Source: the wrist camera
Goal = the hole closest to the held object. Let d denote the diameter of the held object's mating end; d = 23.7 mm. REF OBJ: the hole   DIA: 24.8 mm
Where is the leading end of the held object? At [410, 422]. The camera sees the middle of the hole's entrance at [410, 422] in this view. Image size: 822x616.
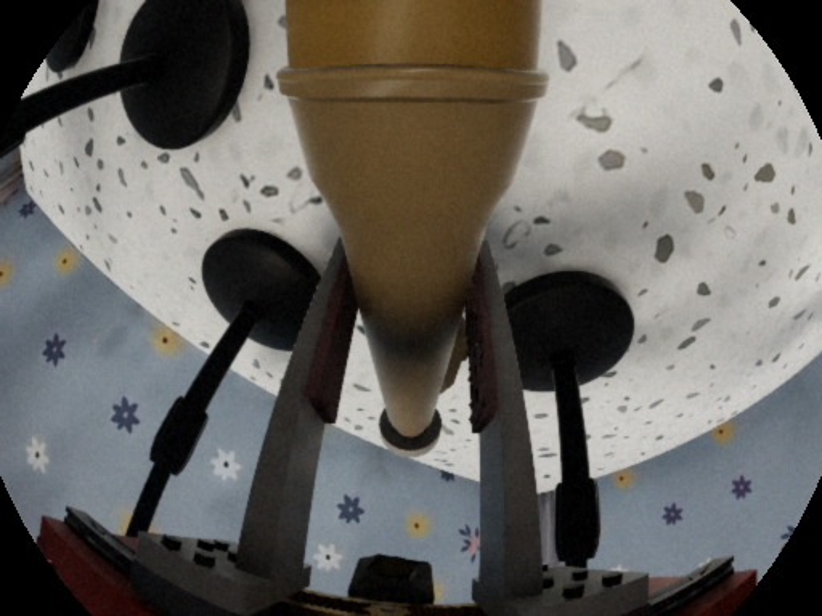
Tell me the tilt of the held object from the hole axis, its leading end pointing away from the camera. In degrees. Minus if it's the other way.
+8.4

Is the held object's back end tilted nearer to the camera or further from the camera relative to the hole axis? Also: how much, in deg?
nearer, 8.4 degrees

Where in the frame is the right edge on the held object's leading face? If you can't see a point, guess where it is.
[426, 422]

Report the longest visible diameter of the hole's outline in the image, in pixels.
35 px

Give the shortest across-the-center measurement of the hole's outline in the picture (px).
31 px

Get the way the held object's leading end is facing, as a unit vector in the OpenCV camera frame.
[-0.01, 0.63, 0.78]

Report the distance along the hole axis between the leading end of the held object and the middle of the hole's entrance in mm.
Hard to tell from this far: probably 0 to 21 mm. A closer look would settle it.

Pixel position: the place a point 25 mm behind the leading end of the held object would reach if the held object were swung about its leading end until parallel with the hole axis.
[410, 405]

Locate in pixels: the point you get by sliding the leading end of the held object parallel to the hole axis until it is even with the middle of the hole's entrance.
[410, 423]
